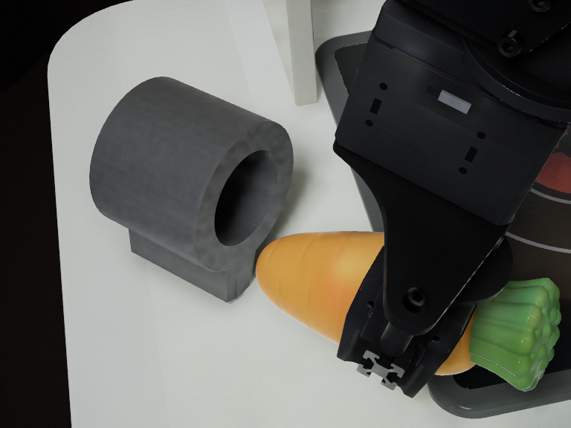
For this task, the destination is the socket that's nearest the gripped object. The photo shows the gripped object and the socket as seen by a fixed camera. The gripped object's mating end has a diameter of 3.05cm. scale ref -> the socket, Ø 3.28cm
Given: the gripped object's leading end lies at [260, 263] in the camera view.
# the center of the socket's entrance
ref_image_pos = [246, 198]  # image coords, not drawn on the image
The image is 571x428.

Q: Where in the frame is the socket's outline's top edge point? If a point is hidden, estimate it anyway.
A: [269, 152]

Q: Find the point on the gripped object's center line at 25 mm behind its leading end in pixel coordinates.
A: [334, 283]

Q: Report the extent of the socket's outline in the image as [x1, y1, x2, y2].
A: [214, 150, 277, 246]

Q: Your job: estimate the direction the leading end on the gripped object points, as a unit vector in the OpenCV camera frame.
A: [-0.88, -0.21, 0.42]

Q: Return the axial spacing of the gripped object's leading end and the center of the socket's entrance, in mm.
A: 18.0

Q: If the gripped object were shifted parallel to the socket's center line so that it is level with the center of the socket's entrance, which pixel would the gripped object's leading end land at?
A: [214, 240]

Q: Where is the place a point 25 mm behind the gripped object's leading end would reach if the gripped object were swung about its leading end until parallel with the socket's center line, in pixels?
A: [328, 297]

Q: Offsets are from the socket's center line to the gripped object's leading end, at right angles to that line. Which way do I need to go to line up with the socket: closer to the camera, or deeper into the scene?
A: Deeper into the scene.

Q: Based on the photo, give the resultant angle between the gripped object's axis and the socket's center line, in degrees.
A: 11
